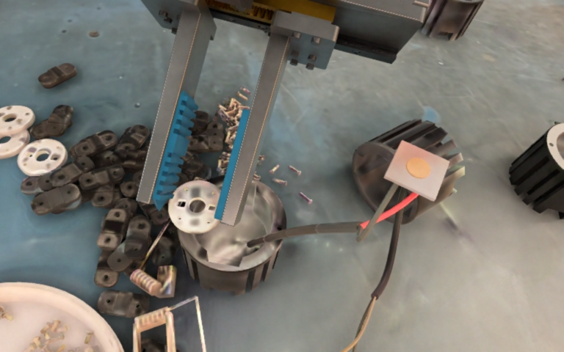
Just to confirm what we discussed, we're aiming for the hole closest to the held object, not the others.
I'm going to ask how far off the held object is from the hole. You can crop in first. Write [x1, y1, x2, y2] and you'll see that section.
[10, 40, 310, 340]
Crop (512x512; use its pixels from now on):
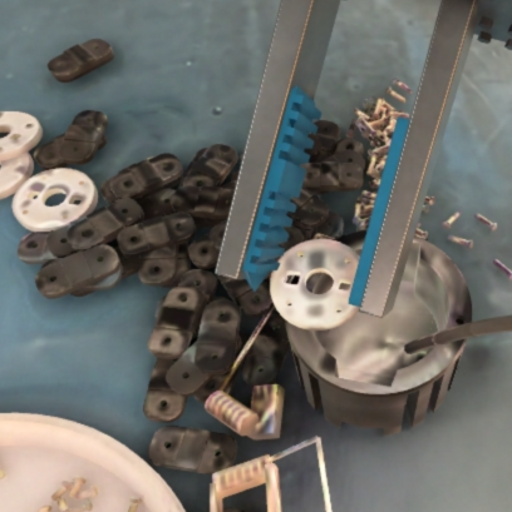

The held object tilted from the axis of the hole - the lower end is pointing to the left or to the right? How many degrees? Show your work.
Lower end at (320, 285)
10 mm back along its center line: (317, 270)
If it were straight, that would be at (317, 267)
The difference has a component of 0.8 px to the left
At about 3.99 px/mm, that's 0.8 / 3.99 = 0.2 mm
Its rear end leans asin(0.2 / 10) = 1° that way, so its lower end points to the right
So: 1 degree right

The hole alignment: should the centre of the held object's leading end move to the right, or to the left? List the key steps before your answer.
Lower end at (320, 285), hole at (380, 305)
Gap along the axis ≈ 2.8 mm
Pushed straight in, it lands at (320, 289)
Its miss has a component of 59.1 px to the left
Scale that way ≈ 3.72 px/mm
Offset = 59.1 / 3.72 = 15.9 mm
So: Right

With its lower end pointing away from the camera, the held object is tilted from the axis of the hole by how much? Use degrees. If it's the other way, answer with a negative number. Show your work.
Lower end at (320, 285)
10 mm back along its center line: (317, 270)
If it were straight, that would be at (317, 267)
The difference has a component of 2.9 px nearer to the camera
At about 3.39 px/mm, that's 2.9 / 3.39 = 0.9 mm
Its rear end leans asin(0.9 / 10) = 5° that way, so its lower end points further from the camera
So: 5

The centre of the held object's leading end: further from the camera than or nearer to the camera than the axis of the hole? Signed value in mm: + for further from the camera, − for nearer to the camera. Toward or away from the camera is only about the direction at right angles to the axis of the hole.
5.9

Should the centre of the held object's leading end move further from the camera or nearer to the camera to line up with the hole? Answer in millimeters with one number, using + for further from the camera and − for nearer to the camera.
-5.9

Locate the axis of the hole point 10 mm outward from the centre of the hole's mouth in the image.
(381, 288)
